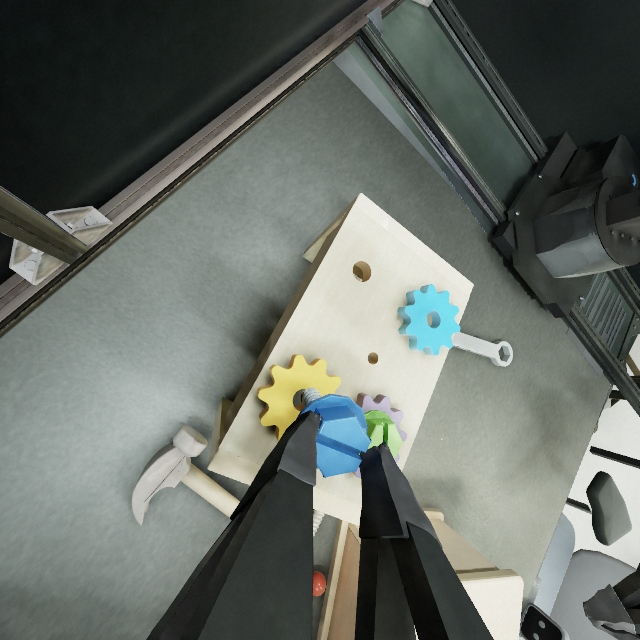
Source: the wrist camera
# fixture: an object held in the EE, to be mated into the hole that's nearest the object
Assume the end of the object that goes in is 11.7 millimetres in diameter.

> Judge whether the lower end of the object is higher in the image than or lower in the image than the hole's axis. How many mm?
2 mm higher
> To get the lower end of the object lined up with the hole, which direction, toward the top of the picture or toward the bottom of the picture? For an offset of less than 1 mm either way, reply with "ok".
Down
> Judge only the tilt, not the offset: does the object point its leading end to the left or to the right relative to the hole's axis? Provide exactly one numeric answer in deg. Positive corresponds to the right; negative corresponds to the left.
5
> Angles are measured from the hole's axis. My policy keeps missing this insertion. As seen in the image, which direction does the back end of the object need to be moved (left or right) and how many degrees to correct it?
Right, 5 degrees
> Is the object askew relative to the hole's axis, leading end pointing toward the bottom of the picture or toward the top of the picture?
Up
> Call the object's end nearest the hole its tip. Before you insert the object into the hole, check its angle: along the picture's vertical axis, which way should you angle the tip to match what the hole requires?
Down
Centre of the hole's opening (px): [303, 400]
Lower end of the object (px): [309, 396]
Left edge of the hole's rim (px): [292, 400]
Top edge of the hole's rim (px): [303, 388]
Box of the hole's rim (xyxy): [292, 388, 313, 411]
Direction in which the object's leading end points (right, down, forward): [-0.26, -0.08, 0.96]
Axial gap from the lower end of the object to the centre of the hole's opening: 2 mm
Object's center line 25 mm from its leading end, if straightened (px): [324, 406]
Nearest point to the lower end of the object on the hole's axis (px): [304, 400]
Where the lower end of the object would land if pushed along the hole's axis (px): [308, 396]
